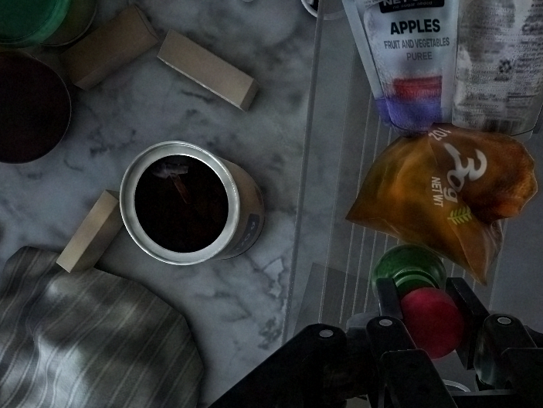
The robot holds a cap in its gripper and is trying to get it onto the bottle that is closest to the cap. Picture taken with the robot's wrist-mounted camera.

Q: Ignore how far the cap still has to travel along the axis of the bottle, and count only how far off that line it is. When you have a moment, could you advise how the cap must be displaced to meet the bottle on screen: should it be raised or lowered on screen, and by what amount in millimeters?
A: Raised, 2.1 mm
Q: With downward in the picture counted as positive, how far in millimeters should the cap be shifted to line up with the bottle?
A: -2.1 mm
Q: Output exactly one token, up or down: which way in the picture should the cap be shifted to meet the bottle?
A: up
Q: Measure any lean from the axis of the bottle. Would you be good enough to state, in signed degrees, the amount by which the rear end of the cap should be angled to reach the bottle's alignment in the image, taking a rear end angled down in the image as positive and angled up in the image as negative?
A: -16.9°
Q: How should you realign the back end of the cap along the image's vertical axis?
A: Tilt it up
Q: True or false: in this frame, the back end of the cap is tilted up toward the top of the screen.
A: False
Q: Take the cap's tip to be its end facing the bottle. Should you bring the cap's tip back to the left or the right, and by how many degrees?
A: The right, 8.6°
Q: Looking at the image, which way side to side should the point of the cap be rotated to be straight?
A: Right
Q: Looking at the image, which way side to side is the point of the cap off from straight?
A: Left
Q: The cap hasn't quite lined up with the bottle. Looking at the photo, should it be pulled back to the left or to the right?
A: It should be pulled back to the left.
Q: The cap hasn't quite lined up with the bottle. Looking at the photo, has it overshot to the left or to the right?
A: It has overshot to the right.
